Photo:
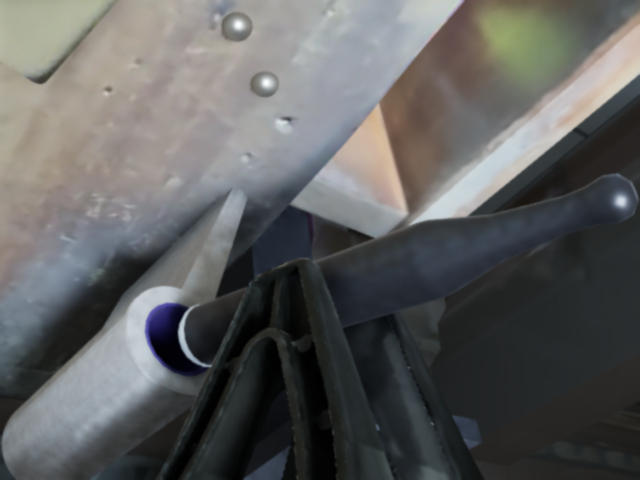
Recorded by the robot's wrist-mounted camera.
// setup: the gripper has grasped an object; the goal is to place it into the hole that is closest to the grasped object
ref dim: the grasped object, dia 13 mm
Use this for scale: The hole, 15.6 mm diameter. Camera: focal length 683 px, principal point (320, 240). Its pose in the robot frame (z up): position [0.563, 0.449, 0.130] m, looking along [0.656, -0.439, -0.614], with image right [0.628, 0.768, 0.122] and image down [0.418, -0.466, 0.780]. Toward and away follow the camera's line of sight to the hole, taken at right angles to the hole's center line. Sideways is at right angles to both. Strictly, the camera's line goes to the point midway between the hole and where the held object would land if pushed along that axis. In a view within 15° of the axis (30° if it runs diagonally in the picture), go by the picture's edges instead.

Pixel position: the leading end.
(197, 338)

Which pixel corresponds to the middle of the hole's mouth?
(181, 338)

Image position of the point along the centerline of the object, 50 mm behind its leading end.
(393, 272)

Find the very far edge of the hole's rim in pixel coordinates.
(201, 321)

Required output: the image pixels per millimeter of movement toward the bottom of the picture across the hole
4.7

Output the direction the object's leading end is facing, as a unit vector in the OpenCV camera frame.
[-0.75, 0.30, 0.58]

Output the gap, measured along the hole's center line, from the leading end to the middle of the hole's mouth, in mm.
4.4 mm

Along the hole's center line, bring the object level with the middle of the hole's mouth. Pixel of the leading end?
(185, 347)

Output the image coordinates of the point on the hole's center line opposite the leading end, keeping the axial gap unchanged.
(192, 329)

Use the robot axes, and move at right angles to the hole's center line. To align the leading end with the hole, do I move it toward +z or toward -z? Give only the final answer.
-z

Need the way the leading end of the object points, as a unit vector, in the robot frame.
[0.03, -0.98, -0.21]

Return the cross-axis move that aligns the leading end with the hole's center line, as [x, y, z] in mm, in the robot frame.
[-1.2, -0.2, -1.9]

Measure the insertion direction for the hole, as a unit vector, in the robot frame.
[0.17, -0.99, 0.00]

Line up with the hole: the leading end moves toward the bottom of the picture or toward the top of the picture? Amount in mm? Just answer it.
up, 2.1 mm

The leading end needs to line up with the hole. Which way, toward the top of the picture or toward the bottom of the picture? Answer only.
up

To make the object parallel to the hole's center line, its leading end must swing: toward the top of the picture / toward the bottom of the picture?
down
